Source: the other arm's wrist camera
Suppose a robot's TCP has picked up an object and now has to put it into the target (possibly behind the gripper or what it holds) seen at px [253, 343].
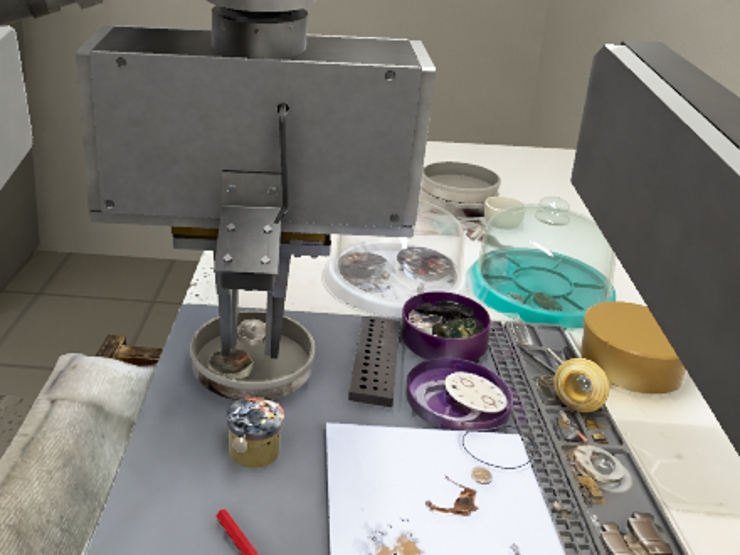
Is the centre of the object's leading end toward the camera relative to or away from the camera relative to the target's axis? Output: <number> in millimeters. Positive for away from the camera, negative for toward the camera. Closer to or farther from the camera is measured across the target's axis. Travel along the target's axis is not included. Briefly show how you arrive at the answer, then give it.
Lower end at (252, 335), target at (253, 343)
Gap along the axis ≈ 5.1 mm
Pushed straight in, it lands at (252, 342)
Its miss has a component of 0.7 px away from the camera
Scale that way ≈ 1.06 px/mm
Offset = 0.7 / 1.06 = 0.7 mm
Answer: 0.7
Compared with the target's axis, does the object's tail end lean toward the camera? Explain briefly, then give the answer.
Lower end at (252, 335)
10 mm back along its center line: (252, 320)
If it were straight, that would be at (252, 319)
The difference has a component of 1.0 px toward the camera
At about 1.01 px/mm, that's 1.0 / 1.01 = 1.0 mm
Its tail end leans asin(1.0 / 10) = 6° that way, so its lower end points away from the camera
Answer: yes
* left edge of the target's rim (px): (194, 343)
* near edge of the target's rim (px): (252, 380)
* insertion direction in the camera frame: [-0.04, 0.95, 0.31]
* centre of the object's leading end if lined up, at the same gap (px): (253, 335)
